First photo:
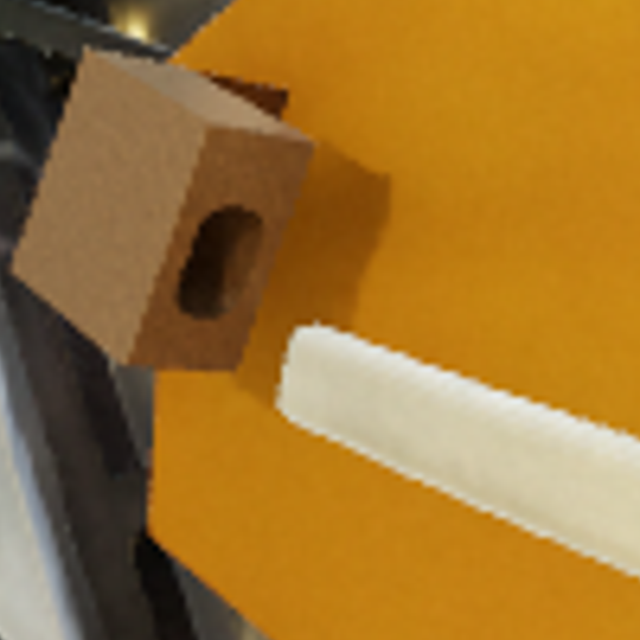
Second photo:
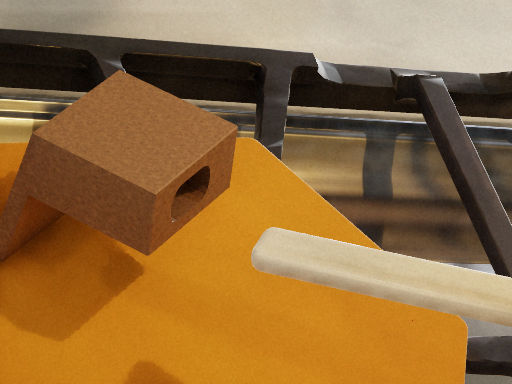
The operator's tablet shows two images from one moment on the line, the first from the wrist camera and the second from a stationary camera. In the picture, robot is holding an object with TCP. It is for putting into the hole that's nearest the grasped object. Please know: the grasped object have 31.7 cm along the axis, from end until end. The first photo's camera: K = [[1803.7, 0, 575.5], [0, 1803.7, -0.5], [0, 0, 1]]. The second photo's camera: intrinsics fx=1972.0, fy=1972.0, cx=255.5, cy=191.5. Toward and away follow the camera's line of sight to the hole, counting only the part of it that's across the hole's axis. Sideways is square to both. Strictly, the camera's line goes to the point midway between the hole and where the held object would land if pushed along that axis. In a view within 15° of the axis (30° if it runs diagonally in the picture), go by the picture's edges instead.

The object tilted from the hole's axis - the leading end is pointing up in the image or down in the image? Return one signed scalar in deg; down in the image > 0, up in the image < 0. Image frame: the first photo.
8
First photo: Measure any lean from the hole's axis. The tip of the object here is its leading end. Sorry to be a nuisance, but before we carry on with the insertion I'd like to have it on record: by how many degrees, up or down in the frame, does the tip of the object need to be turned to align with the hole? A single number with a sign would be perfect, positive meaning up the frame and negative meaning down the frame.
+8°
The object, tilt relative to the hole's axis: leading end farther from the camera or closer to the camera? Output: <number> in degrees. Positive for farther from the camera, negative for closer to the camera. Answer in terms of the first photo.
11
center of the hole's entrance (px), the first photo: [220, 262]
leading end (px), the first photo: [298, 369]
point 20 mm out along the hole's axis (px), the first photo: [285, 308]
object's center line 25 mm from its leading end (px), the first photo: [384, 403]
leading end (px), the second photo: [256, 246]
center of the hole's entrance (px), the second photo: [190, 193]
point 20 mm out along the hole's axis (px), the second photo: [248, 222]
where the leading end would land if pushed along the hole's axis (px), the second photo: [176, 206]
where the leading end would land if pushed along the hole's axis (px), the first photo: [208, 302]
